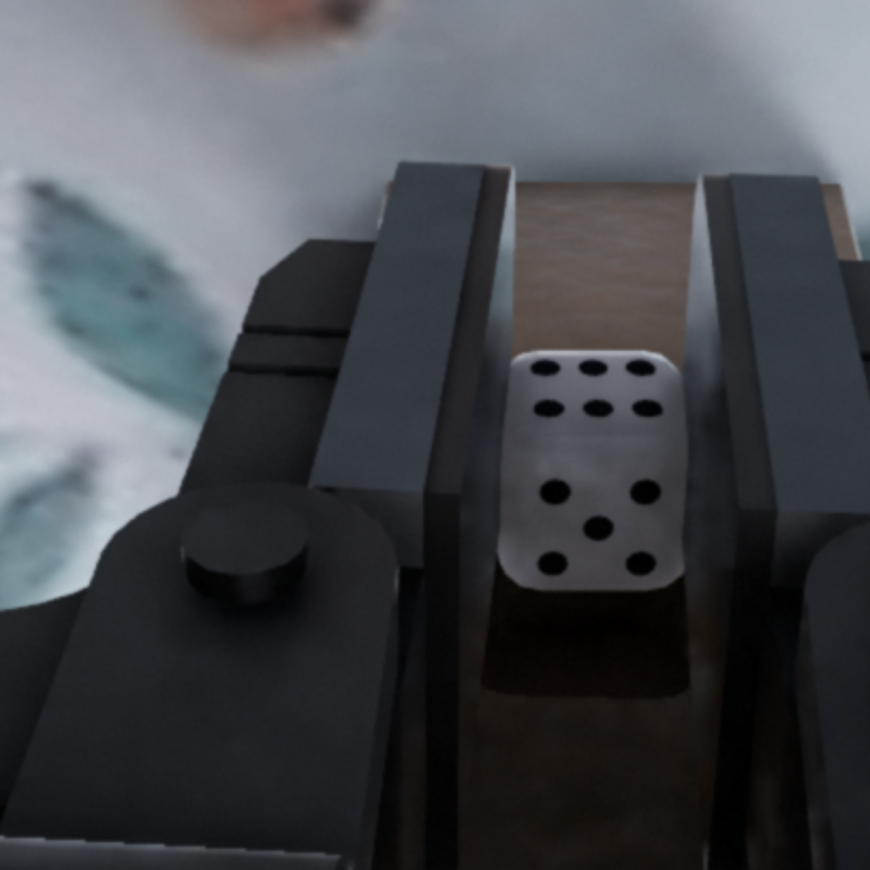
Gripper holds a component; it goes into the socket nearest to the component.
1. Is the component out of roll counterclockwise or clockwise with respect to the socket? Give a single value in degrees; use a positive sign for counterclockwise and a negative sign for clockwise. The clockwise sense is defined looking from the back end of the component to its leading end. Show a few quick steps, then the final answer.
Across its leading end, its midline runs from x=498, y=547 to x=677, y=547
Matched to the socket, that would run from x=498, y=543 to x=678, y=550
So it's rolled about 4° counterclockwise
Answer: 4

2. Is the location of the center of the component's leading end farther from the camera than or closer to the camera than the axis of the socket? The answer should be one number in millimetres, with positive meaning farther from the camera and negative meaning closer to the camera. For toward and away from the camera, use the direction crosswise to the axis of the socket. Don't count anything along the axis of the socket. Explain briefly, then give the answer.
Leading end at x=588, y=547, socket at x=582, y=619
Gap along the axis ≈ 1.9 mm
Pushed straight in, it lands at x=587, y=570
Its miss has a component of 49.1 px farther from the camera
Scale that way ≈ 10.04 px/mm
Offset = 49.1 / 10.04 = 4.9 mm
Answer: 4.9

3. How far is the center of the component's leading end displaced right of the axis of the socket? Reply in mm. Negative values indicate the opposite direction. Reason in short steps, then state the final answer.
Leading end at x=588, y=547, socket at x=582, y=619
Gap along the axis ≈ 1.9 mm
Pushed straight in, it lands at x=587, y=570
Its miss has a component of 3.8 px right
Scale that way ≈ 15.8 px/mm
Offset = 3.8 / 15.8 = 0.2 mm
Answer: 0.2

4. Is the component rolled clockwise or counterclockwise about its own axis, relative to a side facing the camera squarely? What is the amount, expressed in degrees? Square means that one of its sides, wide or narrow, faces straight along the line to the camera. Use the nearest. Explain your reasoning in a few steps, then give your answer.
Across its leading end, its midline runs from x=498, y=547 to x=677, y=547
Square to the camera, that would run from x=498, y=541 to x=678, y=552
So it's rolled about 5° counterclockwise
Answer: Counterclockwise, 5°

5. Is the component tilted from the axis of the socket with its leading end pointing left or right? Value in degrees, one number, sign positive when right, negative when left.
-1

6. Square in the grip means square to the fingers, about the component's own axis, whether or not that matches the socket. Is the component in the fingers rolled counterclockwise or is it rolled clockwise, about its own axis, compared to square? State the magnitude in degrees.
Counterclockwise, 5°
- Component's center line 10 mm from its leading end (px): x=594, y=417
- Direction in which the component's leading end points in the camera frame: [0.01, 0.86, 0.51]
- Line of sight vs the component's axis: 52°
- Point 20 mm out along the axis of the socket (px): x=587, y=347
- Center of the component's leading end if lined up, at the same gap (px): x=583, y=595
